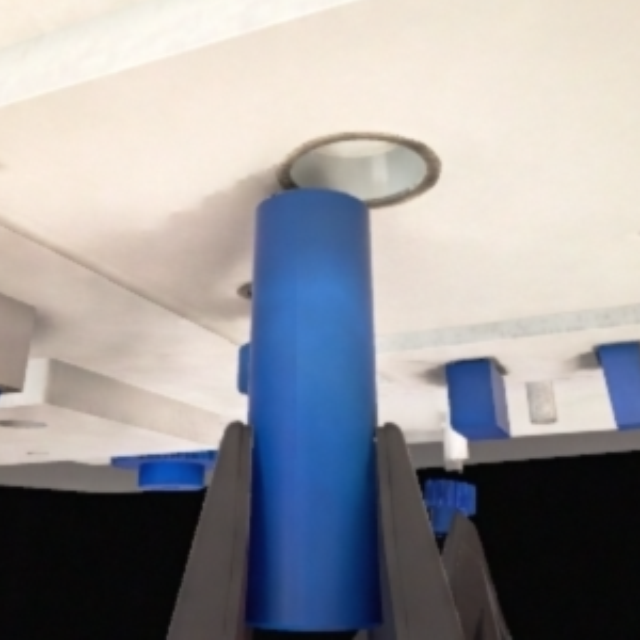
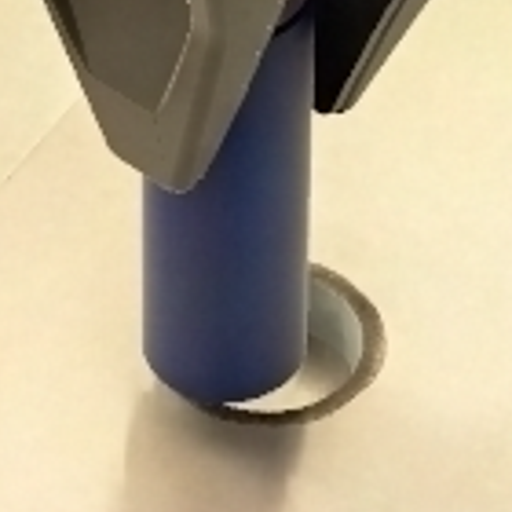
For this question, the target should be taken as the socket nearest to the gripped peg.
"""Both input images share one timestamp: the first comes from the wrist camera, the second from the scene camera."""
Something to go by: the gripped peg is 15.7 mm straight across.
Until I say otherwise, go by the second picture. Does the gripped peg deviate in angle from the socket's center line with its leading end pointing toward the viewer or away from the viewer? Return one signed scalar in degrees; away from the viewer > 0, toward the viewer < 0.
1

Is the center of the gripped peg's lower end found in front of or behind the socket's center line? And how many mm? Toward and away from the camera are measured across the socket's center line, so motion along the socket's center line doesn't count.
In front, 5.0 mm

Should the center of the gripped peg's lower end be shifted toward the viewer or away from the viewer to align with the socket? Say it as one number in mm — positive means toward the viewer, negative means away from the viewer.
-5.0

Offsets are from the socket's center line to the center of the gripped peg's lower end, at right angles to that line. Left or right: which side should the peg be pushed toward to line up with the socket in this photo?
right

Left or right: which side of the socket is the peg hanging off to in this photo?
left

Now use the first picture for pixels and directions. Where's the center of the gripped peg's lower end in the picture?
(312, 211)

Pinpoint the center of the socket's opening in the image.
(357, 174)

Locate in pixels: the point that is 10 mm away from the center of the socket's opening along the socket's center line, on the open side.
(360, 242)

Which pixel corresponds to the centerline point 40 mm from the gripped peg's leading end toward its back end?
(312, 532)

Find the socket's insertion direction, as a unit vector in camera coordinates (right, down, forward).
[0.00, -0.90, 0.43]

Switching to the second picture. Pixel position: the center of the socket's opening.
(266, 340)

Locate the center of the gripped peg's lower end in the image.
(224, 344)

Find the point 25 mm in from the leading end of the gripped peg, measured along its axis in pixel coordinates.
(226, 164)

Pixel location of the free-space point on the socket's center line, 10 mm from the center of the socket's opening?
(267, 269)

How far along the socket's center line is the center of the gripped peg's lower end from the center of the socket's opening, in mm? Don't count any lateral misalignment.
4.8 mm

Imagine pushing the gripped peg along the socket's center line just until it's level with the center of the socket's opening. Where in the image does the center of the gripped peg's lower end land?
(223, 378)

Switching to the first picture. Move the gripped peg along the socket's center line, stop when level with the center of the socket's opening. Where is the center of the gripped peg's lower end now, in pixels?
(311, 180)

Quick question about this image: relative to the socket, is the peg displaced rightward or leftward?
It's displaced leftward.
